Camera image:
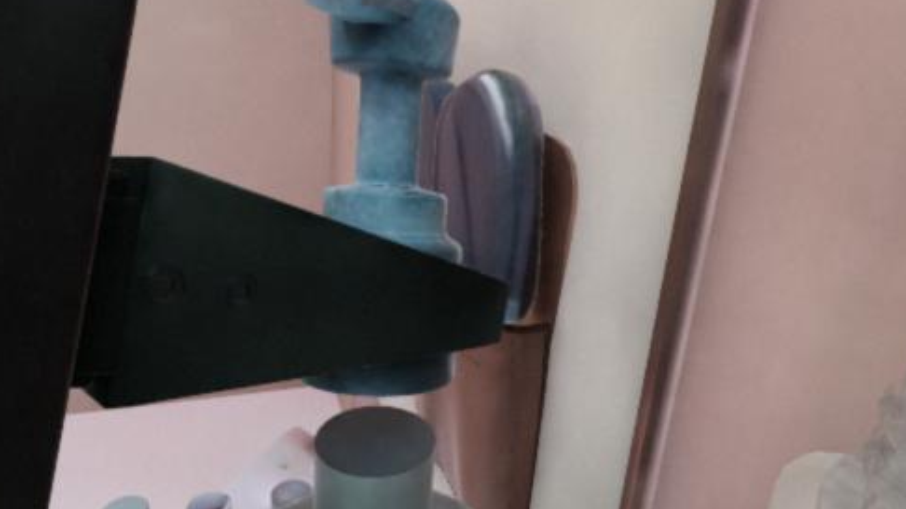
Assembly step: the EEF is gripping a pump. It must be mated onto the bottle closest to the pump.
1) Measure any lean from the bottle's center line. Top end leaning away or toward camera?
away

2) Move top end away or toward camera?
toward

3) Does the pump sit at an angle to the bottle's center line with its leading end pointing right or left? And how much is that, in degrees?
left, 1°

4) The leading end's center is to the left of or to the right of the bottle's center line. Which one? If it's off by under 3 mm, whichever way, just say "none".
none
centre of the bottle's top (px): [375, 439]
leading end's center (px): [376, 377]
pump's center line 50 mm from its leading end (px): [390, 113]
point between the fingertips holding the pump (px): [425, 295]
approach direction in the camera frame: [-0.10, 0.93, 0.35]
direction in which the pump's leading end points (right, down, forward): [-0.06, 1.00, 0.06]
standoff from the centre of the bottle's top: 0.0137 m
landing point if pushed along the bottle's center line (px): [374, 437]
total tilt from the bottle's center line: 17°
